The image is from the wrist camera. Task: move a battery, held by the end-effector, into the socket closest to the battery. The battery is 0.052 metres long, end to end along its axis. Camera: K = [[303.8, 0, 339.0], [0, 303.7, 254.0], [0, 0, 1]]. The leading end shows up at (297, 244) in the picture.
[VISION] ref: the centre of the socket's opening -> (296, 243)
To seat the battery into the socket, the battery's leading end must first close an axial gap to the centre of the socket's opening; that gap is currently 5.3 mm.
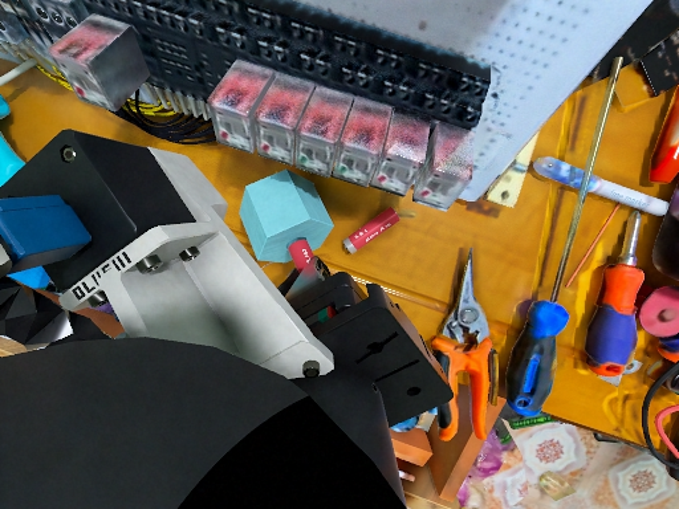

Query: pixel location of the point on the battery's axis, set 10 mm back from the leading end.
(303, 256)
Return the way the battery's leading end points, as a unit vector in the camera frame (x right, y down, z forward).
[-0.43, -0.85, 0.31]
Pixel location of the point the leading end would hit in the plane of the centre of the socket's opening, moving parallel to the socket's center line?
(294, 238)
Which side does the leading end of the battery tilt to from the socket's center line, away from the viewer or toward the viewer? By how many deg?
2° toward
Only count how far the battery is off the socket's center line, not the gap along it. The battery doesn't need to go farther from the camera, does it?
Yes, it does.
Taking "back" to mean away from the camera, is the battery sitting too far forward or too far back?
too far forward
